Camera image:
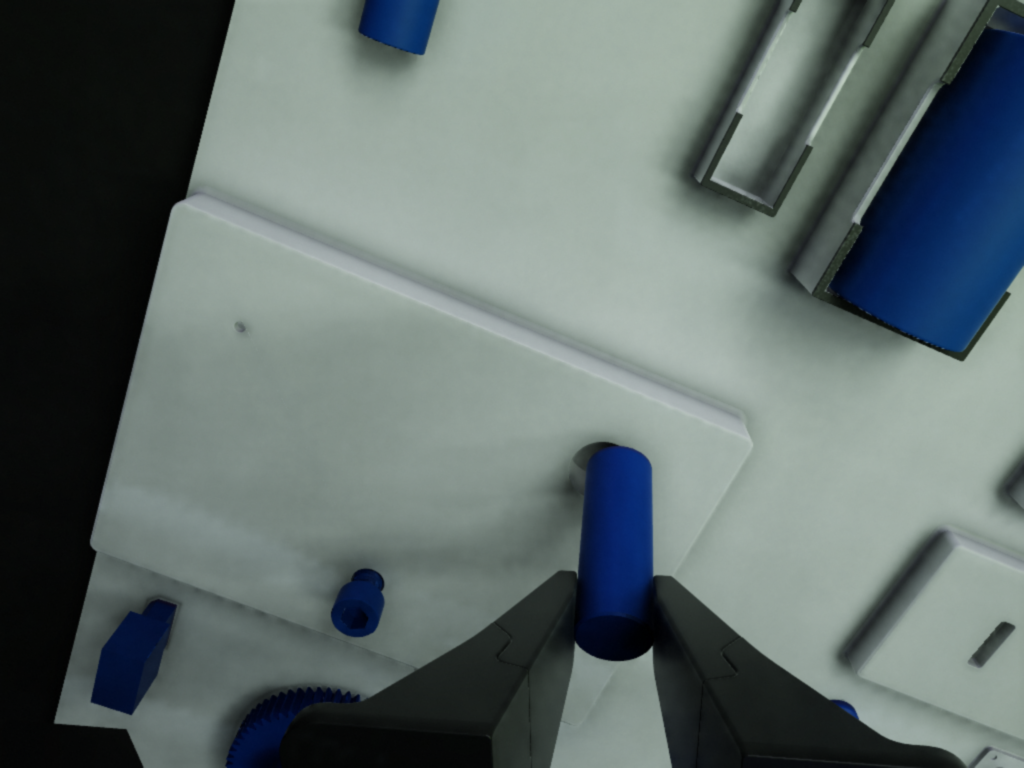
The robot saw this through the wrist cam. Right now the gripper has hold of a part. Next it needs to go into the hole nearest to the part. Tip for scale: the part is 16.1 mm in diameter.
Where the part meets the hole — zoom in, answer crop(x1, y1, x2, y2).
crop(480, 388, 860, 768)
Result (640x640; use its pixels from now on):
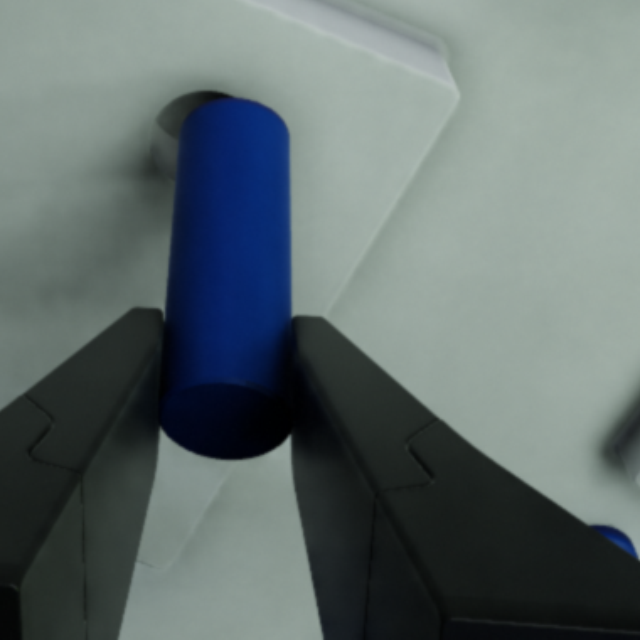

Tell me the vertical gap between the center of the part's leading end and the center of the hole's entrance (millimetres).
4.6

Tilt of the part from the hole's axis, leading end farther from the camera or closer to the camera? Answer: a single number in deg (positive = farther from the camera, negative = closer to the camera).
-14

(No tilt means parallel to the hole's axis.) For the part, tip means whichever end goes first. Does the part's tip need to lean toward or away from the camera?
It needs to lean away from the camera.

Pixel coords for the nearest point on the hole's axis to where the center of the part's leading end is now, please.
x=207, y=156

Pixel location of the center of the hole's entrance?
x=205, y=141

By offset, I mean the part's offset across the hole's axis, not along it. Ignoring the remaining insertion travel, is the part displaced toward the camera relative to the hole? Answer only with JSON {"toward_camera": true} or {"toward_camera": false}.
{"toward_camera": true}

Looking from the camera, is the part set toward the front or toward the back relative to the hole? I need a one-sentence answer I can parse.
It is set toward the front.

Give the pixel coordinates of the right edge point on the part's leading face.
x=289, y=135

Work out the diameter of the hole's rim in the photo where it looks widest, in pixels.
112

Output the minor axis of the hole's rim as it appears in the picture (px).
97

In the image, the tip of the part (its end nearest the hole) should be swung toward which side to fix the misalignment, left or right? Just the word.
left

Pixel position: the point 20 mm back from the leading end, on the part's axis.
x=230, y=238

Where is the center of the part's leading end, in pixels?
x=234, y=136

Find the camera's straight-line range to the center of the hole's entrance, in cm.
21.0 cm

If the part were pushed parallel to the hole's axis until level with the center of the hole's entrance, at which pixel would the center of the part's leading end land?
x=232, y=121
